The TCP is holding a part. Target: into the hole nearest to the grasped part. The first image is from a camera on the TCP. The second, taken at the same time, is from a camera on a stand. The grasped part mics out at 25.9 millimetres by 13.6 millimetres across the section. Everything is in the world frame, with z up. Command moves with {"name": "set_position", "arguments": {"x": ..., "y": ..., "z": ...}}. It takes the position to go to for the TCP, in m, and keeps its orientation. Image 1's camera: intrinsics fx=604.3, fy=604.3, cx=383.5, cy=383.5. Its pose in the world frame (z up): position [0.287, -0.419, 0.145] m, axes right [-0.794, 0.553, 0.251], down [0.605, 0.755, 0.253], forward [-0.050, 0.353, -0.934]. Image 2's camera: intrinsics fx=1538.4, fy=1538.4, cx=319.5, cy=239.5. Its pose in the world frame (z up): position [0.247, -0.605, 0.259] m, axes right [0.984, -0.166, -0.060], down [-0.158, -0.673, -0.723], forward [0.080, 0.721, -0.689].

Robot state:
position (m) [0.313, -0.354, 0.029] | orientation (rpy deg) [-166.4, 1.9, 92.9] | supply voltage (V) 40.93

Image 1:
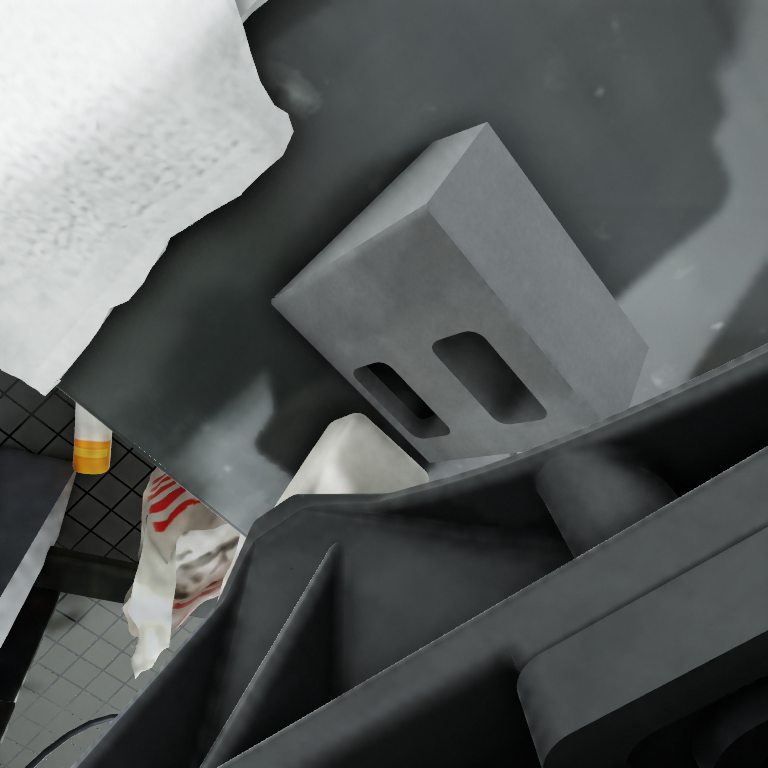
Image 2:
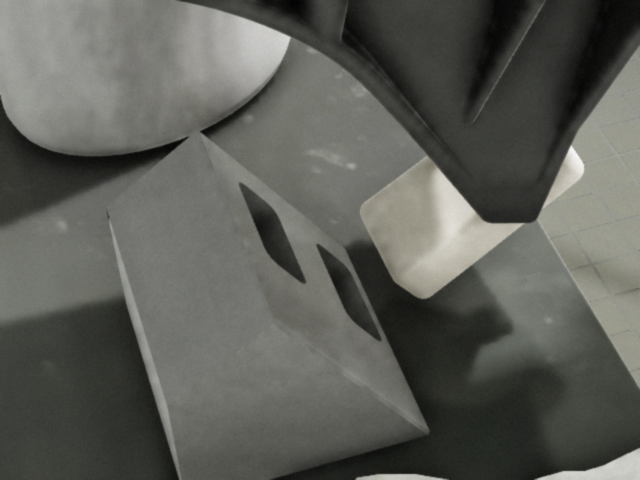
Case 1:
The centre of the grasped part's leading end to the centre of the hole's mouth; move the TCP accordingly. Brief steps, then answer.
Now at [0.313, -0.354, 0.029]
Move by [-0.010, -0.004, -0.006]
x: 0.313 - 0.010 = 0.303
y: -0.354 - 0.004 = -0.358
z: 0.029 - 0.006 = 0.023
So: {"name": "set_position", "arguments": {"x": 0.303, "y": -0.358, "z": 0.023}}
